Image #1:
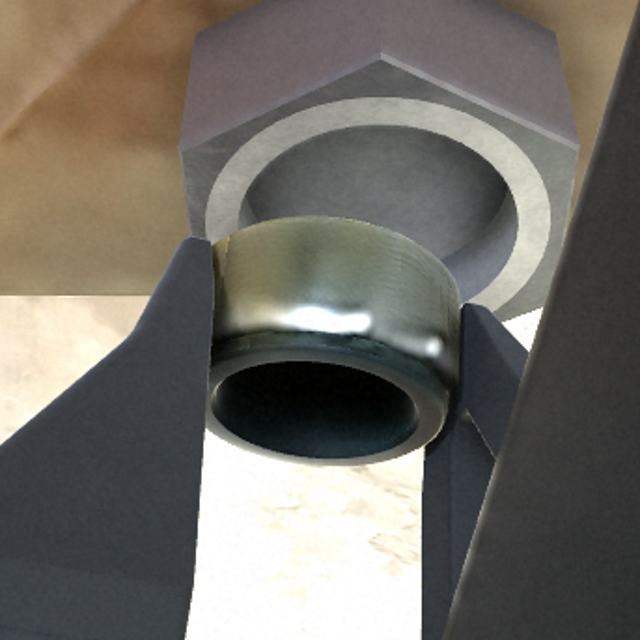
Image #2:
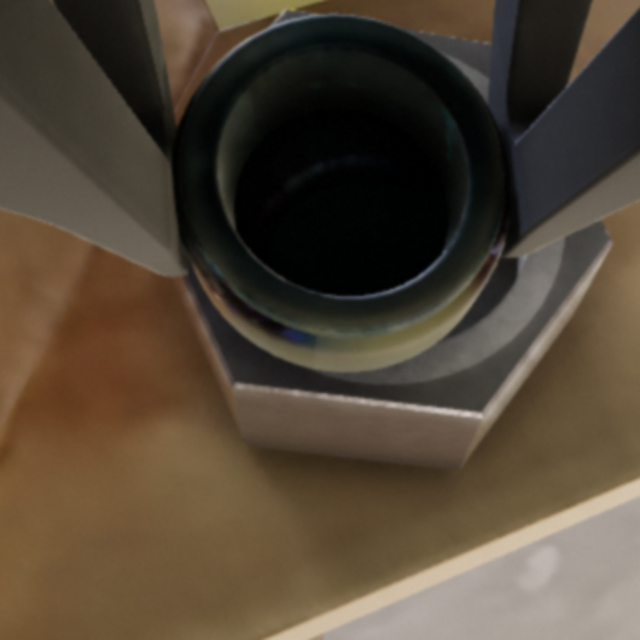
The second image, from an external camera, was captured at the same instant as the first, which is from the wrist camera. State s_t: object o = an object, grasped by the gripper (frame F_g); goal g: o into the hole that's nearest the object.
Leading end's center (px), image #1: (326, 290)
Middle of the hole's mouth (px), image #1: (377, 232)
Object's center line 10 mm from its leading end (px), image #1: (320, 356)
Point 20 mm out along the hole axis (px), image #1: (381, 347)
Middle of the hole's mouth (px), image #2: (381, 205)
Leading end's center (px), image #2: (342, 221)
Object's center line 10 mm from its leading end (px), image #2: (344, 195)
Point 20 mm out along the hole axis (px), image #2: (391, 116)
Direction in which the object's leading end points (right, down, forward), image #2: [-0.17, 0.03, 0.98]
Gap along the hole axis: 7.2 mm
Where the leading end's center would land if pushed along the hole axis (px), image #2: (341, 248)
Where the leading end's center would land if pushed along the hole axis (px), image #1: (327, 251)
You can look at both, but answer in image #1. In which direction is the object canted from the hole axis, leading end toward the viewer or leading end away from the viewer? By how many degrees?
10 degrees toward
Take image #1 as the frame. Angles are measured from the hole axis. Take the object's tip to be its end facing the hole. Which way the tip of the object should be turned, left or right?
It should be turned to the left.
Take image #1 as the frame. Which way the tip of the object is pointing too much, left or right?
It points too much to the right.
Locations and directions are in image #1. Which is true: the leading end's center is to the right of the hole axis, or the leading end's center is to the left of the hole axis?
Left
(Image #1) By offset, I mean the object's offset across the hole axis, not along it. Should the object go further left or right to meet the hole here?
right
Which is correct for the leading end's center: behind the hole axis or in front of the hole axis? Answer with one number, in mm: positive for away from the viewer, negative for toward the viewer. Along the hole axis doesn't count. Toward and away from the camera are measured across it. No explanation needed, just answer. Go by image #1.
+3.5
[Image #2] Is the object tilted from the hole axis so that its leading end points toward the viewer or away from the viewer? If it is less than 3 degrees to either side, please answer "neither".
Away
